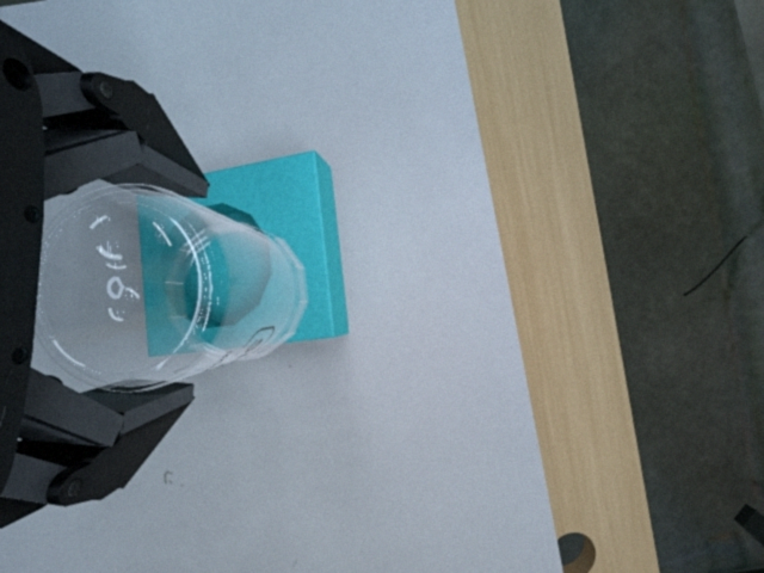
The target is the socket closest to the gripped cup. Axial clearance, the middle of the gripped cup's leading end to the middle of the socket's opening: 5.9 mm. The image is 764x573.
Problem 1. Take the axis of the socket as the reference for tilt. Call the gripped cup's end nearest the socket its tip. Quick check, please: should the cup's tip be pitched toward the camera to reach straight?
Yes
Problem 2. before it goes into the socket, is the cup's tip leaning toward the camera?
no
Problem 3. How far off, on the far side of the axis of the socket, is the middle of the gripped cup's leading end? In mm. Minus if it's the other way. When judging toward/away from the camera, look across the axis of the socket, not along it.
-26
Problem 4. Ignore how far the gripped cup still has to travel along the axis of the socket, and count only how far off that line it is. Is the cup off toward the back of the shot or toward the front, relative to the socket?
Toward the front
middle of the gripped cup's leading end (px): [244, 292]
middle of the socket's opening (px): [214, 265]
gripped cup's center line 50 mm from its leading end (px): [197, 290]
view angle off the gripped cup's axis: 23.7°
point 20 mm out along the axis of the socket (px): [191, 262]
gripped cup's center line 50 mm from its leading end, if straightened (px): [183, 289]
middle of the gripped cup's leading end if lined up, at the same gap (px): [207, 264]
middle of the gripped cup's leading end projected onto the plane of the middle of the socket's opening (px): [249, 292]
